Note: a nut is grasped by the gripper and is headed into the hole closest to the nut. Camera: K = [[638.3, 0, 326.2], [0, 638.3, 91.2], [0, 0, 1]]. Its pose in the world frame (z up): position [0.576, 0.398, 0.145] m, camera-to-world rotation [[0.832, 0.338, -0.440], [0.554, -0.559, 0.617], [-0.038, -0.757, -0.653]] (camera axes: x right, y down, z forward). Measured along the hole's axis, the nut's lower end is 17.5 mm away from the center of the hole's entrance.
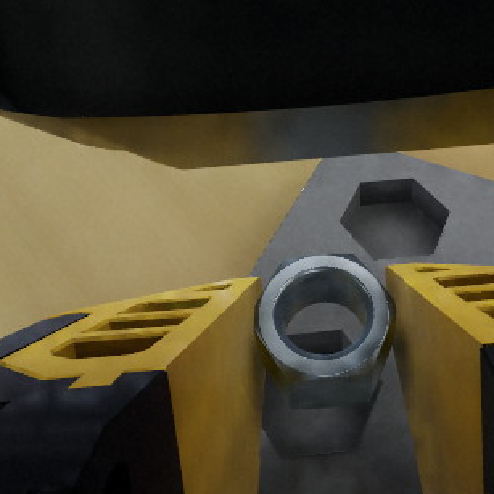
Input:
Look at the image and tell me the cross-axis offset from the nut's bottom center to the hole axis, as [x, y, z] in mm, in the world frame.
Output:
[-2.5, -1.7, 0.0]
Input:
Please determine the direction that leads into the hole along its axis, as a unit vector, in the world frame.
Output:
[0.00, 0.00, -1.00]
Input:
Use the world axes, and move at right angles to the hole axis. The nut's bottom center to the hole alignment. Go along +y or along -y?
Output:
-y
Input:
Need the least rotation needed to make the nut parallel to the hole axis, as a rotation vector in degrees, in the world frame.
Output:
[0, -1, 0]
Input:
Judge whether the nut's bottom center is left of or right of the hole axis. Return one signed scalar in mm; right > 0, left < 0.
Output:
3.0
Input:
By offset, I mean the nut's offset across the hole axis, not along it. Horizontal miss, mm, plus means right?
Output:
3.0 mm
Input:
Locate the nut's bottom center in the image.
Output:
[325, 344]
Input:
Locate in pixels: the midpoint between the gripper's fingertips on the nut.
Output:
[323, 300]
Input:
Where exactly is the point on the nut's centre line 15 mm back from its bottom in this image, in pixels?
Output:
[322, 299]
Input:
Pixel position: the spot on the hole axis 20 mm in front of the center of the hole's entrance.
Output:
[307, 337]
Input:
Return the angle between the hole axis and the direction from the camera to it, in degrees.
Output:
24 deg
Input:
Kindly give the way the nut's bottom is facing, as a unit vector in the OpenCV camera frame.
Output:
[0.02, 0.74, 0.67]
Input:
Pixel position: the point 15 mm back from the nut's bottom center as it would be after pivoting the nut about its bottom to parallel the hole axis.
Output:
[321, 297]
